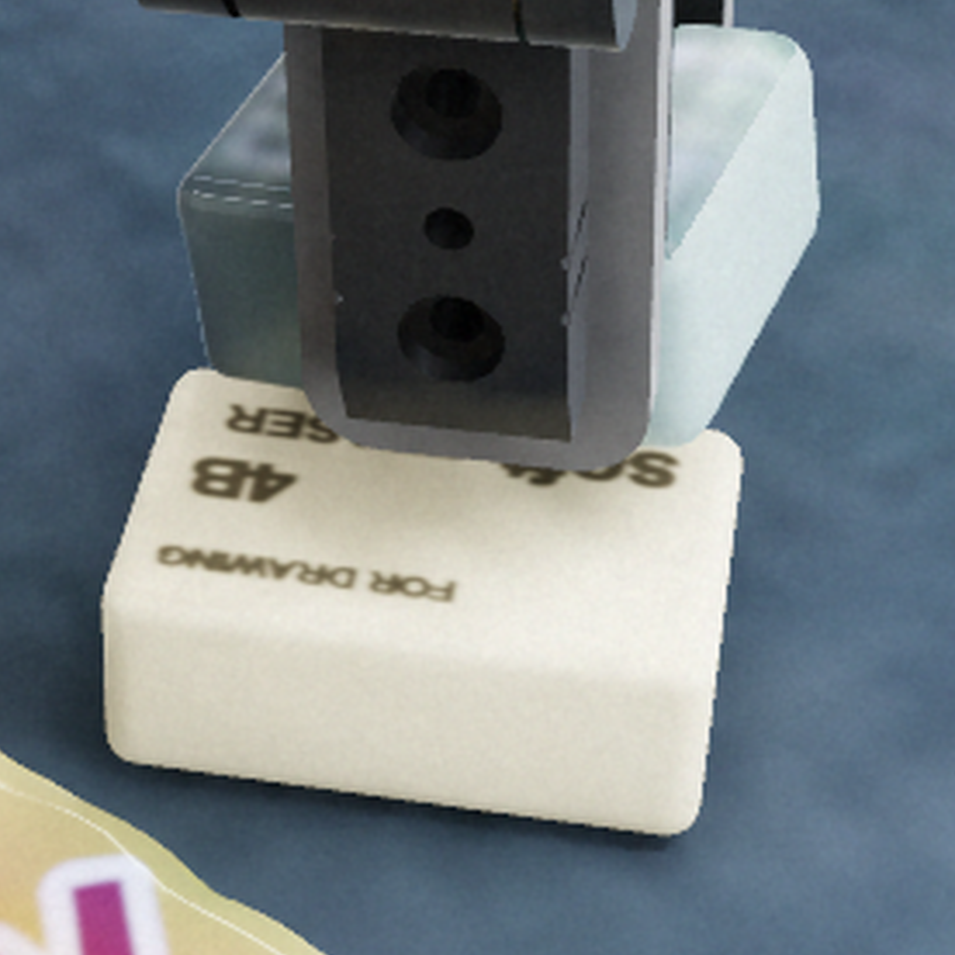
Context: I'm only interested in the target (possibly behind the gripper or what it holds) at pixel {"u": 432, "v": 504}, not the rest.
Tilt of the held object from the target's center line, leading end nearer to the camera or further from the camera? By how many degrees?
nearer, 1°
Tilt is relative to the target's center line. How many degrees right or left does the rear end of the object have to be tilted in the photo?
9° right.
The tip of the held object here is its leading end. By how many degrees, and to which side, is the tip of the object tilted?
9° to the right
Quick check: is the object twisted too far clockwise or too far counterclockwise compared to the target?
clockwise
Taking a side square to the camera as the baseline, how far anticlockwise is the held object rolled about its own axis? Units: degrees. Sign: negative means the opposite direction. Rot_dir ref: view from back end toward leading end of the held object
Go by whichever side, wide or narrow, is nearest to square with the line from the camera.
-26
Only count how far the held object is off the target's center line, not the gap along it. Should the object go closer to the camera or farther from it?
Closer
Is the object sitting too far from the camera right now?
Yes
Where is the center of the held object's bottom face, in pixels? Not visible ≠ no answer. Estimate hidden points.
(515, 309)
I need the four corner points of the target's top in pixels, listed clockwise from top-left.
(181, 354), (743, 423), (712, 671), (98, 590)
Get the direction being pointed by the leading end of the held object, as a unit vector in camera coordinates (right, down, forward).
[0.13, 0.79, 0.60]
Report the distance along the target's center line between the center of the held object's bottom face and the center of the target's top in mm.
6.1 mm
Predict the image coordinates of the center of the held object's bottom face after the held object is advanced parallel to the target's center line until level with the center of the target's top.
(510, 379)
